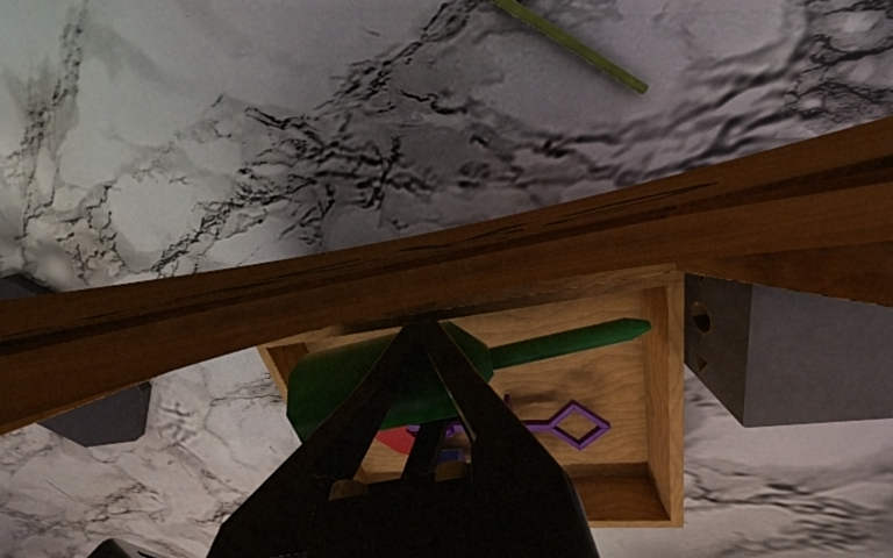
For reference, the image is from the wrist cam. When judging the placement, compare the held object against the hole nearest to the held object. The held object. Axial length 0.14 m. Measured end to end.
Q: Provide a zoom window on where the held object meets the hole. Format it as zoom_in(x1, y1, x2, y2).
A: zoom_in(550, 180, 800, 430)
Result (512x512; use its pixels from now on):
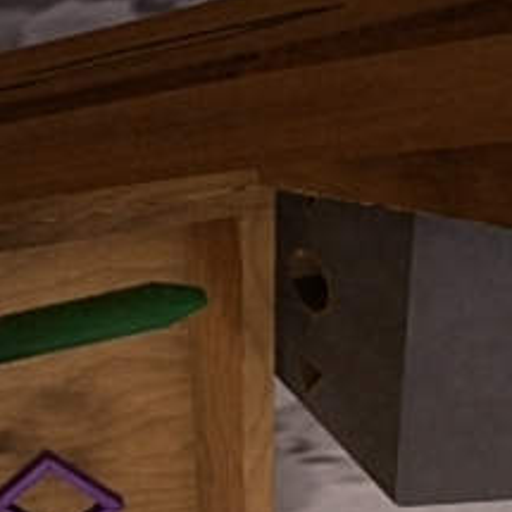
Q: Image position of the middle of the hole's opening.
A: (308, 281)
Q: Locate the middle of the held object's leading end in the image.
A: (203, 295)
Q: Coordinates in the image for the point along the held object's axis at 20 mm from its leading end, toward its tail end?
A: (94, 319)
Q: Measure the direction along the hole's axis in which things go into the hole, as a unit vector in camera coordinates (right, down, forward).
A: [0.96, -0.19, -0.23]
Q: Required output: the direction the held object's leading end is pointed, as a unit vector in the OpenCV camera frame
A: [0.96, -0.24, -0.11]
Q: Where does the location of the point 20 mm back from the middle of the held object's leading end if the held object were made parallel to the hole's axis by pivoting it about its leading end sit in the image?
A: (89, 311)
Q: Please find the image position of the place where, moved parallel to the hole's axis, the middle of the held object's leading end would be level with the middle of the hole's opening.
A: (322, 279)
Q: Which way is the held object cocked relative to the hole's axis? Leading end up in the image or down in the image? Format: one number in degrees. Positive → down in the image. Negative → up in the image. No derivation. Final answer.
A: -5
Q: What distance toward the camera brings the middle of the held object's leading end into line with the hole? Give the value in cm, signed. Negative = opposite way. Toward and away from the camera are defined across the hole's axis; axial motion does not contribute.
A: -0.48
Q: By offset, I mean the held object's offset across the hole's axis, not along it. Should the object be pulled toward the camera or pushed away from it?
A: pushed
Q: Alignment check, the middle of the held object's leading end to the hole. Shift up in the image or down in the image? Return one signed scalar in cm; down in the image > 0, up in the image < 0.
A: 0.00
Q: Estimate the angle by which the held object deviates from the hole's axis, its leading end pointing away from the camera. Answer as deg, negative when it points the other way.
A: 6
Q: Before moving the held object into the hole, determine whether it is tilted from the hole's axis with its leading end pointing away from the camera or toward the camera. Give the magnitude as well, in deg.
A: 6 deg away
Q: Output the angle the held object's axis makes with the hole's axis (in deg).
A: 8
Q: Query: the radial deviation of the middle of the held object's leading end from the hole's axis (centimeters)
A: 0.48
